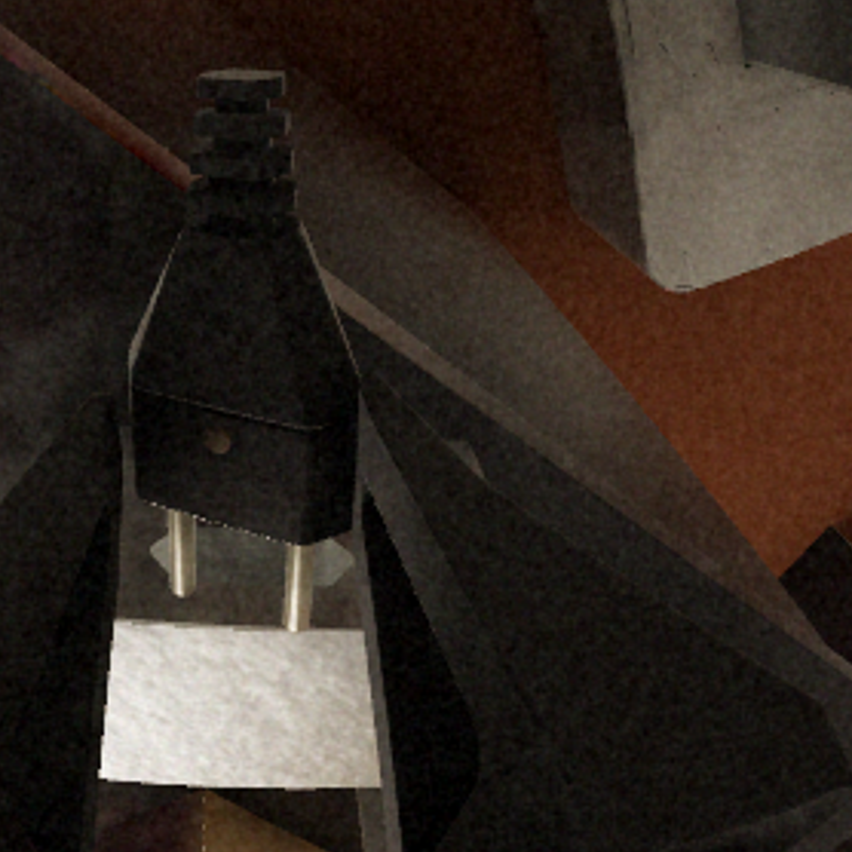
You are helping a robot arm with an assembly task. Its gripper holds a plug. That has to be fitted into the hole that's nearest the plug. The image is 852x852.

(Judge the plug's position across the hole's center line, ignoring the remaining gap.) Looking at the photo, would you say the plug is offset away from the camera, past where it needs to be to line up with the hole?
No
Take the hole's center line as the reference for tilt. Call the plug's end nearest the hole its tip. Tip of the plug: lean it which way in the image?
Left
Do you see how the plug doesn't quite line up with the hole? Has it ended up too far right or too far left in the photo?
It's ended up too far left.
